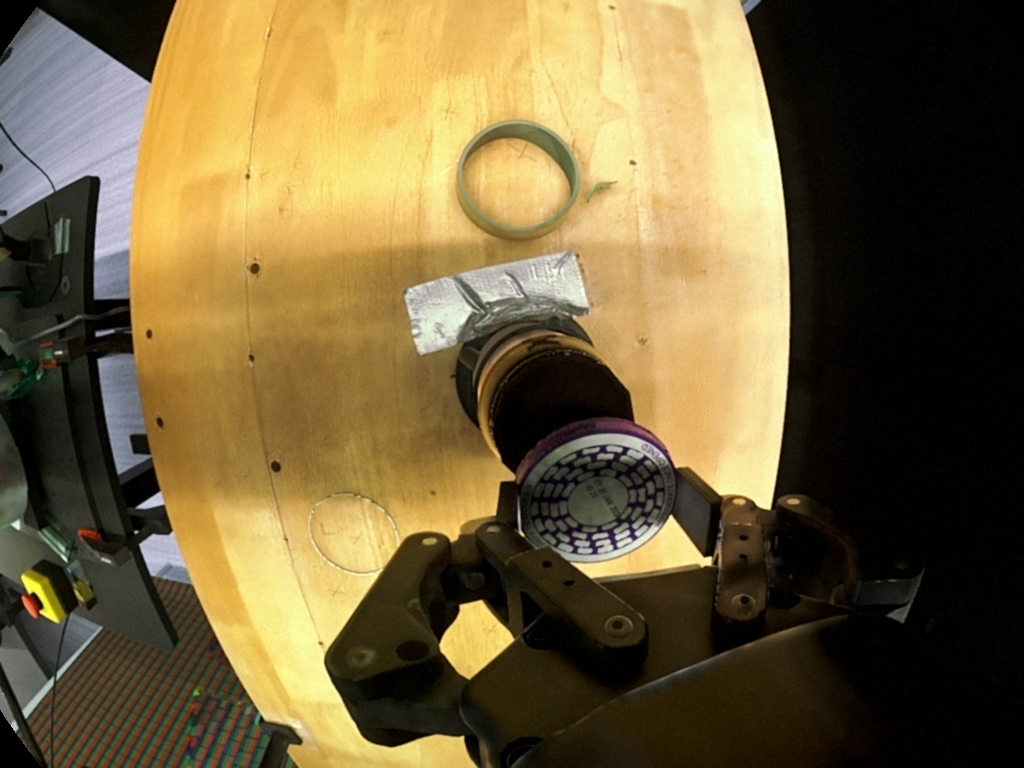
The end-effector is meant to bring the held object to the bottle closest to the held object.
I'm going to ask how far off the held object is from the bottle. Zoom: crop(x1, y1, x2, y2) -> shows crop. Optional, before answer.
crop(380, 250, 770, 640)
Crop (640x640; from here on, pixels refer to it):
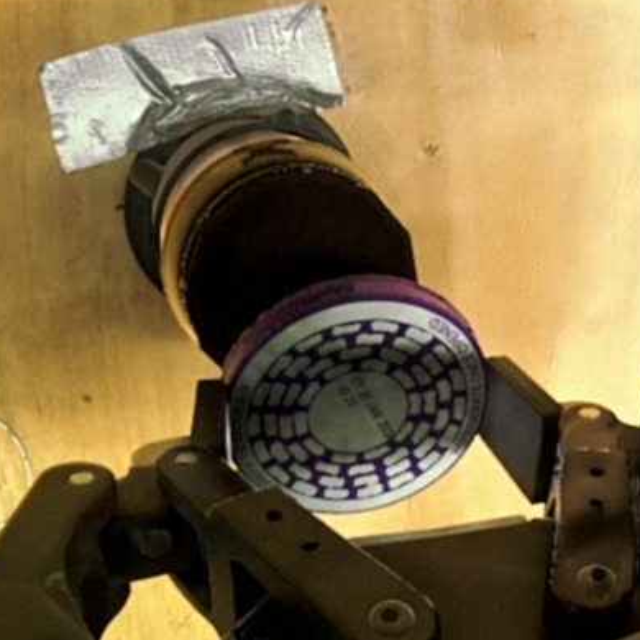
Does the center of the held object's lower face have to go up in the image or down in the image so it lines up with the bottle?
up
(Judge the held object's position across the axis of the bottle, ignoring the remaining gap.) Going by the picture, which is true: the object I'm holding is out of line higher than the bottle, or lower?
lower
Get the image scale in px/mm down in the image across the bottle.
3.8
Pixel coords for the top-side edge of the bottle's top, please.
[309, 171]
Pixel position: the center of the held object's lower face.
[353, 396]
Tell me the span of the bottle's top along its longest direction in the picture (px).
236
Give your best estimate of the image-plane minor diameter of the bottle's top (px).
220
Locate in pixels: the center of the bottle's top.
[306, 291]
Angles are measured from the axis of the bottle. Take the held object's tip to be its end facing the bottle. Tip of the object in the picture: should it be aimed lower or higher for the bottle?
lower
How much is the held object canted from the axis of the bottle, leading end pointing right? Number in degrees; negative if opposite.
4
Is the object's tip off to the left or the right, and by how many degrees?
The right, 4°
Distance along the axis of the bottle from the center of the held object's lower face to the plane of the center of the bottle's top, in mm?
11.6 mm
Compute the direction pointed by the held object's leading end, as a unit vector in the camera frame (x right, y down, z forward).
[-0.01, -0.35, 0.94]
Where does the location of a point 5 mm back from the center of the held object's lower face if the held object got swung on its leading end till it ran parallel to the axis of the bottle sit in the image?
[358, 405]
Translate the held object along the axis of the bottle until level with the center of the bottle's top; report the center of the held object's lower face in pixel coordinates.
[342, 378]
